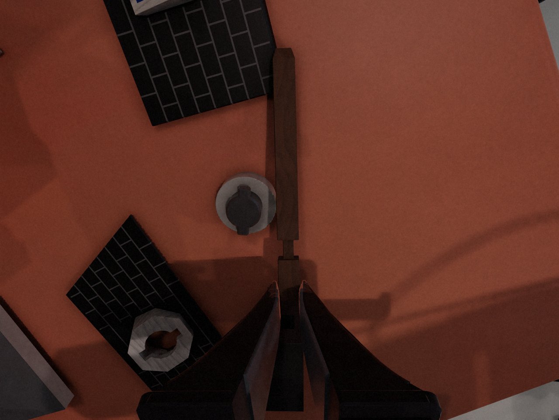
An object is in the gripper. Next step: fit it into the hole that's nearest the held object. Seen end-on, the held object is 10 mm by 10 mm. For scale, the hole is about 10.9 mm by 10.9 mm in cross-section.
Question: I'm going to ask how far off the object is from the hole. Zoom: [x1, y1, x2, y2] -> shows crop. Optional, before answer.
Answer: [180, 220, 350, 390]
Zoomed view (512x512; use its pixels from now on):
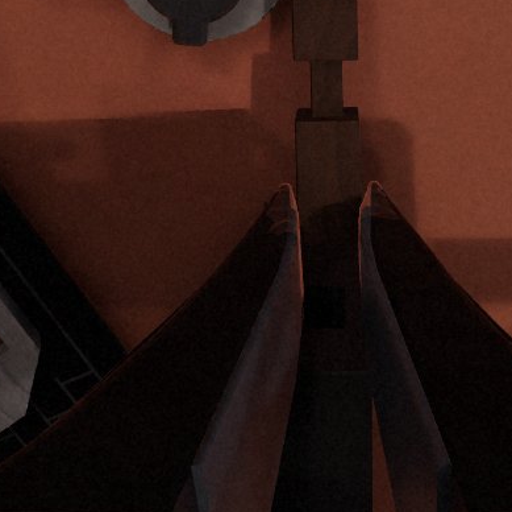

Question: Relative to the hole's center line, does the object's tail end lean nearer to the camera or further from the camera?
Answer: Further

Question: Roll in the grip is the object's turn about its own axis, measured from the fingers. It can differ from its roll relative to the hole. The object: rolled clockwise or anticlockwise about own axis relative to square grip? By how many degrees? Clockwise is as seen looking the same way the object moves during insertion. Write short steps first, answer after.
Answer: Across its leading end, its midline runs from [299, 235] to [361, 234]
Square in the fingers, that would run from [299, 235] to [361, 235]
So it's rolled about 1° anticlockwise
Answer: Anticlockwise, 1°

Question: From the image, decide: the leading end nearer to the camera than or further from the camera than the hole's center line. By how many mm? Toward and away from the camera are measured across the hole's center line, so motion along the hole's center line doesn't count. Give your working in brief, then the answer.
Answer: Leading end at [330, 235], hole at [313, 306]
Gap along the axis ≈ 21.6 mm
Pushed straight in, it lands at [332, 343]
Its miss has a component of 37.1 px nearer to the camera
Scale that way ≈ 3.99 px/mm
Offset = 37.1 / 3.99 = 9.3 mm
Answer: Nearer, 9.3 mm

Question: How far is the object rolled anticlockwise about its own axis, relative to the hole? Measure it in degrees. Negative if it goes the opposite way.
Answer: 1

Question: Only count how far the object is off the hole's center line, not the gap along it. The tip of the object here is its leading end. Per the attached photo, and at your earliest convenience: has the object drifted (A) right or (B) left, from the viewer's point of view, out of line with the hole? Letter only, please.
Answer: A

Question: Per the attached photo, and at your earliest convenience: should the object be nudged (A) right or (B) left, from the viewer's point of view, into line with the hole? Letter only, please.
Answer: B

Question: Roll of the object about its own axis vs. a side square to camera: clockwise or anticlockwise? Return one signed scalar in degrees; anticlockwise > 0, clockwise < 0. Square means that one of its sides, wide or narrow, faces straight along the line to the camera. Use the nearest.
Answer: -1

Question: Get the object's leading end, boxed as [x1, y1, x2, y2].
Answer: [297, 225, 362, 246]

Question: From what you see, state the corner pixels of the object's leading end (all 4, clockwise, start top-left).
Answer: [300, 225], [361, 225], [362, 245], [297, 246]

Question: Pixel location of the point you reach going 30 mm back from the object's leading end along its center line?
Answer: [325, 47]

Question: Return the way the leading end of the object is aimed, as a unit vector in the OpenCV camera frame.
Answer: [0.03, 1.00, 0.07]

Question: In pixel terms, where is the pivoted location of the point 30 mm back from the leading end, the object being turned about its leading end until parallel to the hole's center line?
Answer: [326, 66]
